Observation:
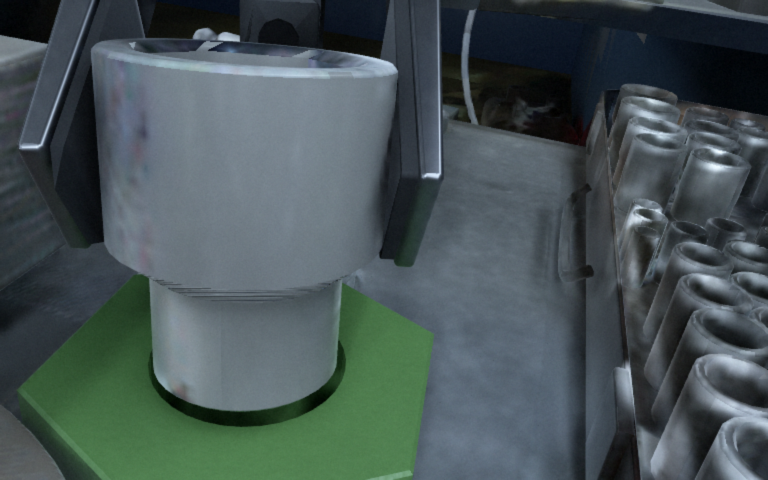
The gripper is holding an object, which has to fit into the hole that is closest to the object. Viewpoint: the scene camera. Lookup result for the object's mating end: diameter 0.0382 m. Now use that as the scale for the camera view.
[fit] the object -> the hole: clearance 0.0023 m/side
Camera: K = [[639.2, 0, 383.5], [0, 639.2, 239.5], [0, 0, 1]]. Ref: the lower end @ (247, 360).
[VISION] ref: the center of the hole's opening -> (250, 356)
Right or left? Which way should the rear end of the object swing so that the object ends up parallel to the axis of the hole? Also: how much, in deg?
1° right

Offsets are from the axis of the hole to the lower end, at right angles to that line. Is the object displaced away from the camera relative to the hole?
No

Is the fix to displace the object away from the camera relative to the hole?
Yes

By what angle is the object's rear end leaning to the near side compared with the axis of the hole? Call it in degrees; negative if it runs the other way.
-8

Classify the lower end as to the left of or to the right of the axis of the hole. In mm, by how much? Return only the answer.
0.5 mm left

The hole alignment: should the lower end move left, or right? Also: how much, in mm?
0.5 mm right

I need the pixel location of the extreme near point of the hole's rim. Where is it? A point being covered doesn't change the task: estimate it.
(248, 426)

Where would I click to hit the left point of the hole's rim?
(149, 357)

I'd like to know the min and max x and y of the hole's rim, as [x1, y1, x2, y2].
[147, 302, 345, 426]

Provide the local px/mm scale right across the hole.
4.6

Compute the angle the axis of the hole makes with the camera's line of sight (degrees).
51

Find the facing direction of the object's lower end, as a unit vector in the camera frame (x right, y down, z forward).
[-0.09, 0.93, 0.35]

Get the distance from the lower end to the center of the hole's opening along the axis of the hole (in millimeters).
2.7

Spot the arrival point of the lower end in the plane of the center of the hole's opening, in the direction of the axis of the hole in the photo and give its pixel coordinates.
(247, 370)

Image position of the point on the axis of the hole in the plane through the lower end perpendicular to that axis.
(250, 347)

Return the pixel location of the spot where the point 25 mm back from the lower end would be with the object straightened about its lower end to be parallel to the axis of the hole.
(250, 260)
